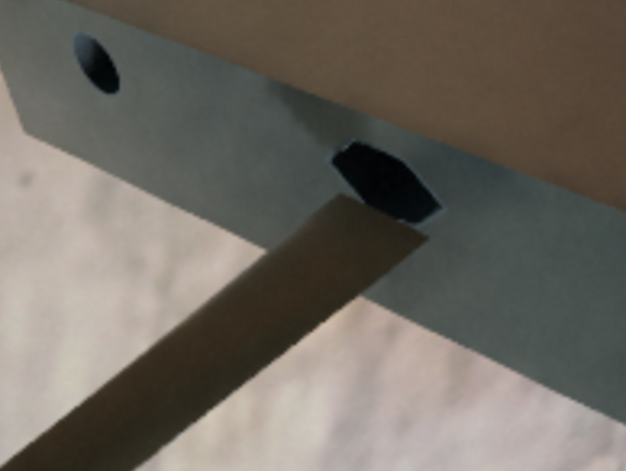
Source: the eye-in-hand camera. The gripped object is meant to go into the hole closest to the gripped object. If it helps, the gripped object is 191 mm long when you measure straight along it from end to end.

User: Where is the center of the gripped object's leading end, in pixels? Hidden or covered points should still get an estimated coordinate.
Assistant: x=383, y=214

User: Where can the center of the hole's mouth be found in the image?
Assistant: x=384, y=183

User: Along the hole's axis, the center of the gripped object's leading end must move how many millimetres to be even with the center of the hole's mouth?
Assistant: 2.3 mm

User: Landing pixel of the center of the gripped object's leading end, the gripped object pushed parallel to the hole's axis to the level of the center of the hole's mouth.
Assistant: x=399, y=202

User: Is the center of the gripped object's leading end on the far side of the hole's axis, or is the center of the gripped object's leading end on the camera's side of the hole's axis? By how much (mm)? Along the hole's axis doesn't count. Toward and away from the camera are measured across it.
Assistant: 0.1 mm to the camera's side

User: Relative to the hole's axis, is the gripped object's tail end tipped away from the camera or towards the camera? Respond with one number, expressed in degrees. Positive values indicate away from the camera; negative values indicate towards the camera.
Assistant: 4.6

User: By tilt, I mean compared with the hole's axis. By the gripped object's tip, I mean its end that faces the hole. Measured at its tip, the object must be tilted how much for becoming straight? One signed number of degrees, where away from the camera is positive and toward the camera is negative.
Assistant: +4.6°
